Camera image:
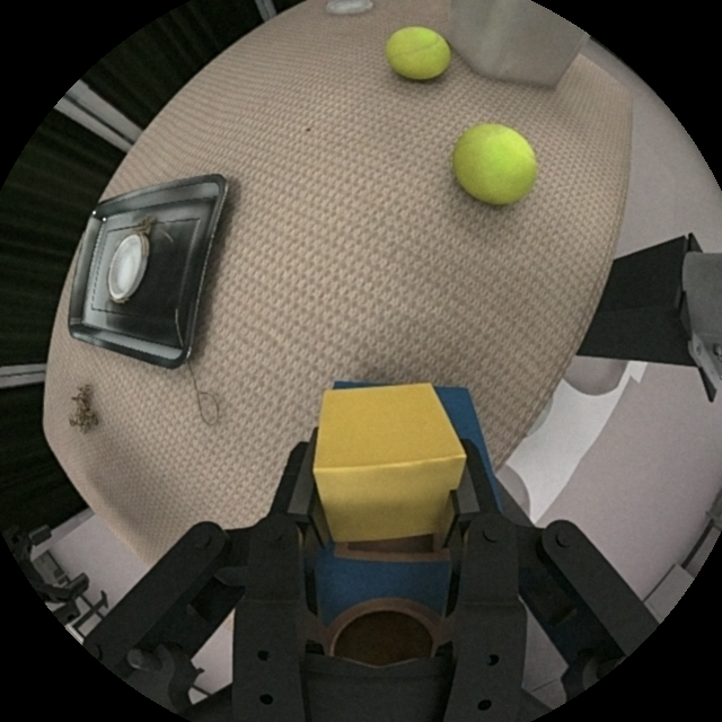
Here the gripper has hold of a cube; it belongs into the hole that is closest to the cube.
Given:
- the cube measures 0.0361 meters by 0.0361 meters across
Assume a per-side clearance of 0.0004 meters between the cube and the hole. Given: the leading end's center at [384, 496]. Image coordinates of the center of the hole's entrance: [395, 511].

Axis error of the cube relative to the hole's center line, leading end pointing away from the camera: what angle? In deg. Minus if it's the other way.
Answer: -7
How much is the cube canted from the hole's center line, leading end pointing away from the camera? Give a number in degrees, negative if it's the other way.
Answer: -7
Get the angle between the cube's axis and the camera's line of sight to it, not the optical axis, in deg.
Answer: 36°
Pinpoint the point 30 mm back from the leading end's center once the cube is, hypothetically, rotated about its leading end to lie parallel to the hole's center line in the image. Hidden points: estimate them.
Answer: [391, 445]
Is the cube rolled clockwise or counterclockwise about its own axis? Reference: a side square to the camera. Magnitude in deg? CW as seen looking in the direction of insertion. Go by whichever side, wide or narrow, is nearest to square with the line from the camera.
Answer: counterclockwise, 6°
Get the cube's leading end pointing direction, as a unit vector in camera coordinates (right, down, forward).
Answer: [0.06, 0.90, 0.43]
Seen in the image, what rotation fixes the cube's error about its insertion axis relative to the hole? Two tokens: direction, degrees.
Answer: clockwise 8
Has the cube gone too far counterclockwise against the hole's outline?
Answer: Yes
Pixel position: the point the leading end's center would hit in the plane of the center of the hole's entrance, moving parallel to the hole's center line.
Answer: [381, 513]
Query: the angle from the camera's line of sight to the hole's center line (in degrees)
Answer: 26°
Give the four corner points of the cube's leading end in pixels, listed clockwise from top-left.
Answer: [335, 464], [423, 457], [445, 531], [332, 542]
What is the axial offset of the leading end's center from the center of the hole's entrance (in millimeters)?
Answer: 15 mm
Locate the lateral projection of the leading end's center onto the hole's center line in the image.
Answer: [399, 493]
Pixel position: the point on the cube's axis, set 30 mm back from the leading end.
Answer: [384, 435]
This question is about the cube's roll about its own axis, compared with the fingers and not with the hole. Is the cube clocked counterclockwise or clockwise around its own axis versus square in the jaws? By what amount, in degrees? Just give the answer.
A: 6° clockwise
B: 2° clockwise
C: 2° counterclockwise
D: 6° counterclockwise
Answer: D
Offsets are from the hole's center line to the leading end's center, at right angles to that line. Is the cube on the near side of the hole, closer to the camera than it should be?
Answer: Yes
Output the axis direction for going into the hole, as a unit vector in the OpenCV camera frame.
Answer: [0.00, 0.84, 0.55]
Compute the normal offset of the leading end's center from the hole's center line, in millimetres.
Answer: 6 mm
